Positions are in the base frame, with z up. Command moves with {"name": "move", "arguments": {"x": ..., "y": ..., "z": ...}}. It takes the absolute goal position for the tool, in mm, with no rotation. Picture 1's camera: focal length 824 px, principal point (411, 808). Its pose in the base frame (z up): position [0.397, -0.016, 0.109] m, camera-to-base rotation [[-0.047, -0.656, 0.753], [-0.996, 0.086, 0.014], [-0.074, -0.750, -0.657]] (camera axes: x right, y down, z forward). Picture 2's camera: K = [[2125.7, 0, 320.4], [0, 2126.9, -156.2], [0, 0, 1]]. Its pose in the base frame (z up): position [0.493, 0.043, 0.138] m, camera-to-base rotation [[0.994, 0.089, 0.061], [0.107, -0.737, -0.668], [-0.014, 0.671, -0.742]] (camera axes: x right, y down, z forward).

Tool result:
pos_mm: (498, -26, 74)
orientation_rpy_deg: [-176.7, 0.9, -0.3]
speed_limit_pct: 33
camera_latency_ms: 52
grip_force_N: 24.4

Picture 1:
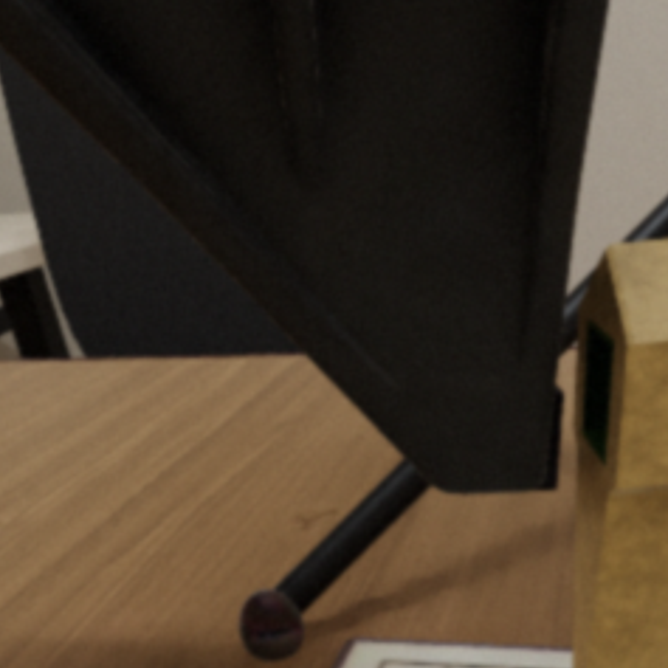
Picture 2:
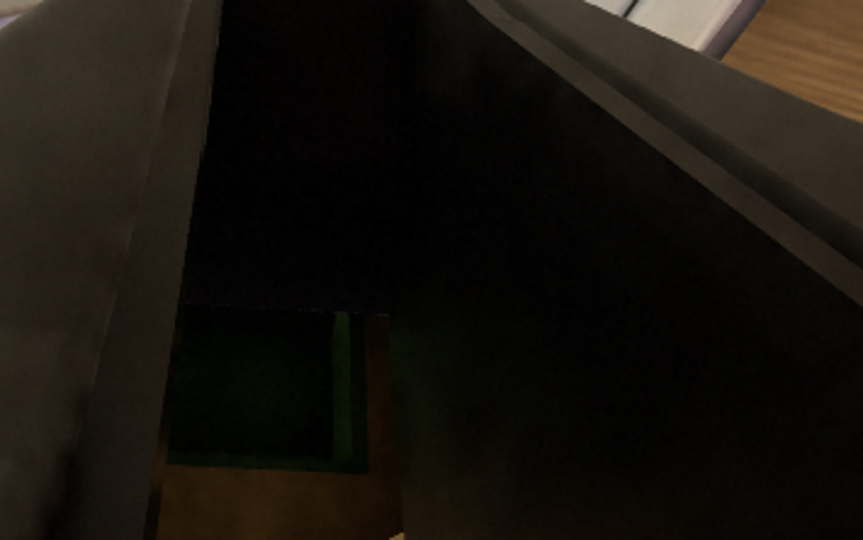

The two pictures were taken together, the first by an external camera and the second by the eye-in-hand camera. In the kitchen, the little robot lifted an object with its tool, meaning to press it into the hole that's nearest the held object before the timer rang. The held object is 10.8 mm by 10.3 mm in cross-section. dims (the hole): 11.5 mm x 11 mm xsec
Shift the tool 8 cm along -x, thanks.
{"name": "move", "arguments": {"x": 418, "y": -26, "z": 74}}

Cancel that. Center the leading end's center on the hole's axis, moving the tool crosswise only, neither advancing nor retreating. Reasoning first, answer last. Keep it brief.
Now at (498, -26, 74)
Move by (-2, 0, 4)
x: 498 - 2 = 496
y: -26 + 0 = -26
z: 74 + 4 = 78
Final answer: {"name": "move", "arguments": {"x": 496, "y": -26, "z": 78}}
